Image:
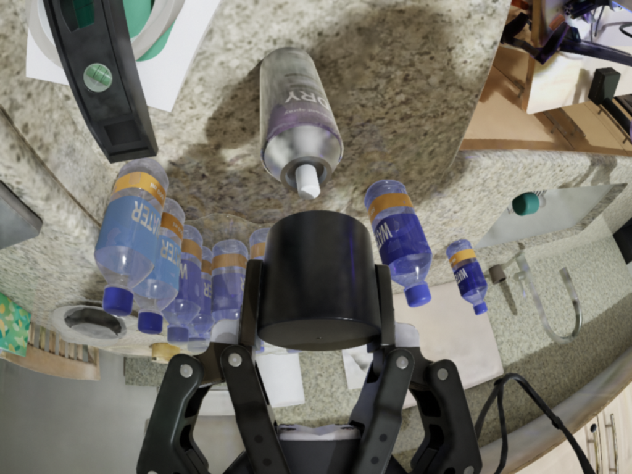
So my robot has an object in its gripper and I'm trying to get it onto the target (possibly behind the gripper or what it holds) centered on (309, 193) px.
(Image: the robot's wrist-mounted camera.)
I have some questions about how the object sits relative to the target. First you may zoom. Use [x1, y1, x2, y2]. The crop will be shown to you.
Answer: [230, 180, 390, 340]
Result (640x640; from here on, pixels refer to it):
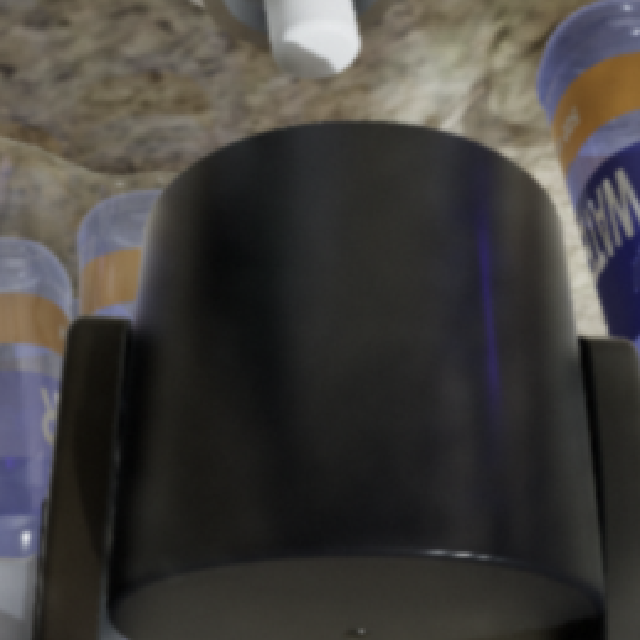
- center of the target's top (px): [317, 55]
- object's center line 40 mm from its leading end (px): [356, 572]
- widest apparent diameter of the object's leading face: 419 px
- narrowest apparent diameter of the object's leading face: 239 px
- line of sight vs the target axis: 50°
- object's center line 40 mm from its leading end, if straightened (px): [410, 575]
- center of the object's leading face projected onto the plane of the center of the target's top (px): [319, 66]
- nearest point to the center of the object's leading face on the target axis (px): [352, 246]
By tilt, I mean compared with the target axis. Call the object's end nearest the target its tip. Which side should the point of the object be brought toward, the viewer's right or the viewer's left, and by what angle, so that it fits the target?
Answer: The viewer's left, 8°
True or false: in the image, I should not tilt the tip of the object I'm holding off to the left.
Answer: False
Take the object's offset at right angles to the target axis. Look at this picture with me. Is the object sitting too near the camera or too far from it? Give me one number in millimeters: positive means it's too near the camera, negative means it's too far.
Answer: -2.5 mm
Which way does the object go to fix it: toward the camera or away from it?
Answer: Toward the camera, 2.5 mm.
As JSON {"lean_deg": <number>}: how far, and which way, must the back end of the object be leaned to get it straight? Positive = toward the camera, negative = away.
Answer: {"lean_deg": -5}
